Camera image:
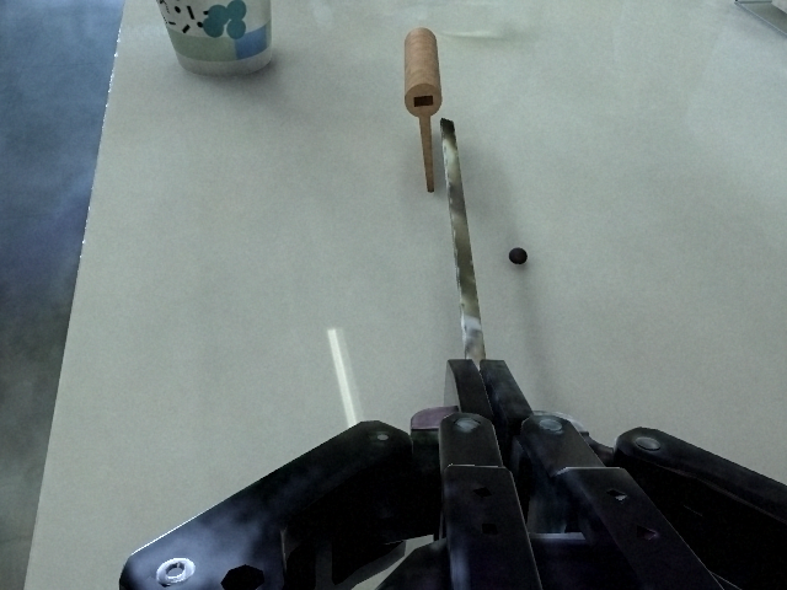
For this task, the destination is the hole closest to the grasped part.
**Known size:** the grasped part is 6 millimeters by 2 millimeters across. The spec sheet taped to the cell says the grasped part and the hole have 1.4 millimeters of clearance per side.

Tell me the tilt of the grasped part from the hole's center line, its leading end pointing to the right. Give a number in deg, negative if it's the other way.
-1
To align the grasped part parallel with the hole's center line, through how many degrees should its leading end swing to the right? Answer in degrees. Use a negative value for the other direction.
1
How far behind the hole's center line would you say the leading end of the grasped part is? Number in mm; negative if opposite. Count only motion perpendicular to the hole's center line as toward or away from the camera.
7.0
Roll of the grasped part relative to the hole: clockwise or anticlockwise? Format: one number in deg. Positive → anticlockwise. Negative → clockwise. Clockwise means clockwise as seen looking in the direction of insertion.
-26
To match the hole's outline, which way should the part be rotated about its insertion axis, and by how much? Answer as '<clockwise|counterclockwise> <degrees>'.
counterclockwise 26
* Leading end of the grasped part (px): (446, 121)
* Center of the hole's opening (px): (423, 101)
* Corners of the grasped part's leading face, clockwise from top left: (441, 117), (453, 121), (452, 125), (439, 121)
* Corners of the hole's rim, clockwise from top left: (413, 97), (432, 95), (433, 105), (414, 106)
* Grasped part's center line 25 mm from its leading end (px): (450, 152)
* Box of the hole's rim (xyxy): [413, 95, 433, 106]
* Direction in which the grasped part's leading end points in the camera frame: [0.00, -0.72, 0.69]
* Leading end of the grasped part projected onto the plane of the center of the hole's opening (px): (446, 113)
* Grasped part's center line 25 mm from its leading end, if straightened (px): (449, 152)
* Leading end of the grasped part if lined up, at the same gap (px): (423, 109)
